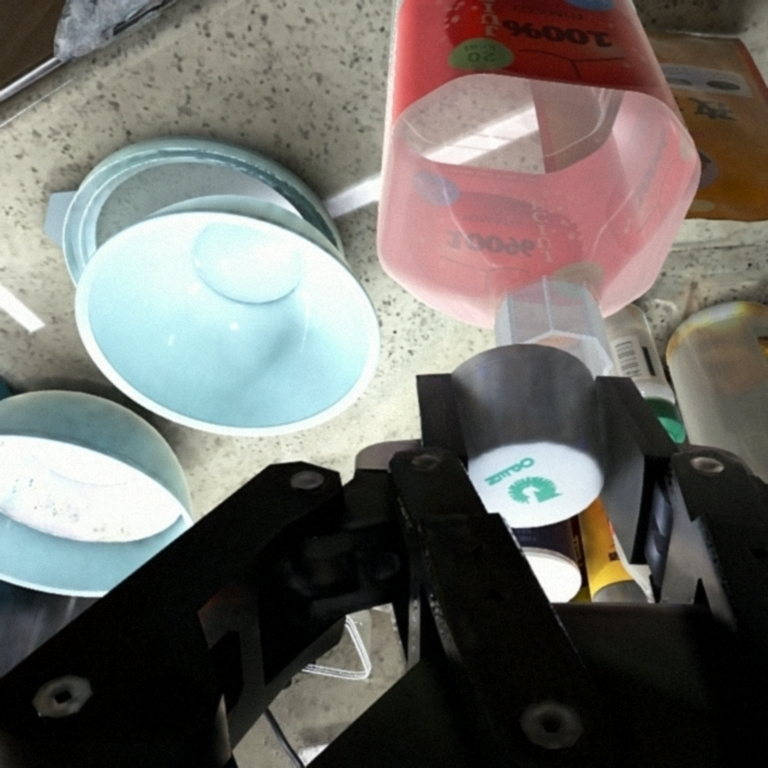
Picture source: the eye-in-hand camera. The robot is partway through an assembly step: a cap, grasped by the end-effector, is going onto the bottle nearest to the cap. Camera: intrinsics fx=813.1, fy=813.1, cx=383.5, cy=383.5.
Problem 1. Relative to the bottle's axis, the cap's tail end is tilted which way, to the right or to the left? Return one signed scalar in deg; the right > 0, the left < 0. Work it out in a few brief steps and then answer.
Leading end at (516, 397)
20 mm back along its center line: (526, 473)
If it were straight, that would be at (525, 472)
The difference has a component of 1.4 px to the right
At about 5.17 px/mm, that's 1.4 / 5.17 = 0.3 mm
Its tail end leans asin(0.3 / 20) = 1° that way, so its leading end points to the left
=> +1
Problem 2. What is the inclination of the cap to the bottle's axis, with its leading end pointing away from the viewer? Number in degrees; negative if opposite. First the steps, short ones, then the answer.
If it were straight, the cap would be seen about 48° from end-on
It's seen about 49° from end-on
Its tail end leans 49 - 48 = 1° away from the viewer, so its leading end points toward the viewer
=> -1
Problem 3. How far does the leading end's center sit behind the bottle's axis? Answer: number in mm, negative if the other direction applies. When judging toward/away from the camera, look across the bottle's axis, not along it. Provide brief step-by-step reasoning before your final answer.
Leading end at (516, 397), bottle at (555, 370)
Gap along the axis ≈ 22.5 mm
Pushed straight on, it lands at (508, 326)
Its miss has a component of 50.7 px toward the viewer
Scale that way ≈ 3.0 px/mm
Offset = 50.7 / 3.0 = 16.9 mm
=> -16.9
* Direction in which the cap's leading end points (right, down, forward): [0.01, -0.73, 0.68]
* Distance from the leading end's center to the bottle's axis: 19.3 mm
